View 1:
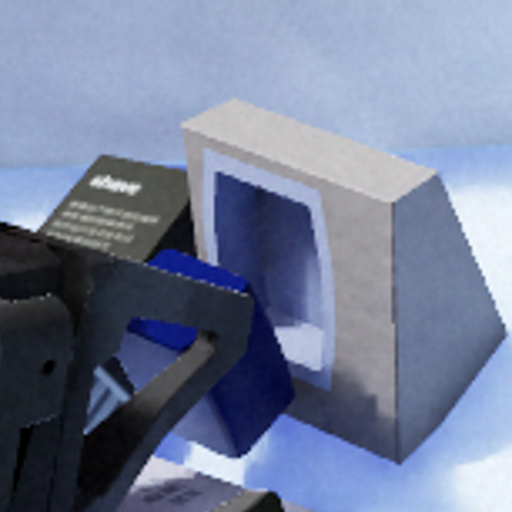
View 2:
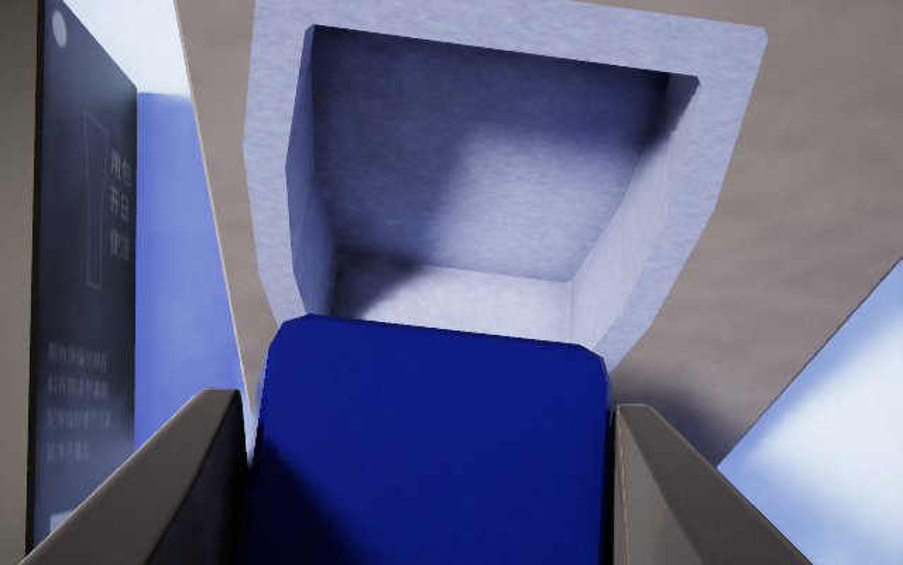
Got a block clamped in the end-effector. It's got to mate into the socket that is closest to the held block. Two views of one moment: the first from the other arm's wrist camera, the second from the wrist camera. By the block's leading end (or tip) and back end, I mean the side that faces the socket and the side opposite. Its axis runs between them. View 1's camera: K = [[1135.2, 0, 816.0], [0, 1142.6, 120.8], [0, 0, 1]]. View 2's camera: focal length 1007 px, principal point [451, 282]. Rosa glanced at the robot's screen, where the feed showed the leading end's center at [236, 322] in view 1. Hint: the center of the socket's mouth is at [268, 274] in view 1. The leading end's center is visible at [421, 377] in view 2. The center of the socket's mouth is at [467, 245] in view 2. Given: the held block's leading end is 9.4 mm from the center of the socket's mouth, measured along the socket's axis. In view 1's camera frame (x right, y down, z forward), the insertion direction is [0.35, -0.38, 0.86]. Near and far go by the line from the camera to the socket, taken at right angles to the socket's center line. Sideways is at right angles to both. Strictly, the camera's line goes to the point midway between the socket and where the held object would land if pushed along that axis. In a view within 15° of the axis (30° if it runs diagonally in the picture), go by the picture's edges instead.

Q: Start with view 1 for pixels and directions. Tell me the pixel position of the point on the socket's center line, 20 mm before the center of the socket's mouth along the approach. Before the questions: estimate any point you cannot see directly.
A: [208, 313]

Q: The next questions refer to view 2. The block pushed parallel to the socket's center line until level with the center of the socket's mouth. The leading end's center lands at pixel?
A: [431, 298]

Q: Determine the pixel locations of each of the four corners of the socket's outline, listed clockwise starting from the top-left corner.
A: [274, 18], [734, 81], [585, 385], [298, 349]

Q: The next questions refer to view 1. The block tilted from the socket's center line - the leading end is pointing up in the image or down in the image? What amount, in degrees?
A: up, 12°

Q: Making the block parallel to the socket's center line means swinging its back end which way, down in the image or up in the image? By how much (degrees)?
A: up, 12°

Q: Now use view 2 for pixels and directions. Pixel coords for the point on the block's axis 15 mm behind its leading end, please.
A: [406, 528]

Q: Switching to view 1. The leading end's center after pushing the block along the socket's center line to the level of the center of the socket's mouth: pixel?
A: [263, 303]

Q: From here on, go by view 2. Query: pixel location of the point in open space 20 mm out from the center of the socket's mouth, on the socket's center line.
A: [448, 435]

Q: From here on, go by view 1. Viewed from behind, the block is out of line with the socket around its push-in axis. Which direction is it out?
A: Clockwise

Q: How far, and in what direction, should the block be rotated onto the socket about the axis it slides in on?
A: 2 degrees counterclockwise

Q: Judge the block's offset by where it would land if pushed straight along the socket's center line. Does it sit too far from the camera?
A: Yes.

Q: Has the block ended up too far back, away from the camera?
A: Yes

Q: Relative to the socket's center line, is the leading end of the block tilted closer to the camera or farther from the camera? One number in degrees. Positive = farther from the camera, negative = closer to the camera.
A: -11

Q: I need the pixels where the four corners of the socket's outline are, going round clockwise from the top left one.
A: [207, 167], [317, 208], [327, 375], [225, 332]
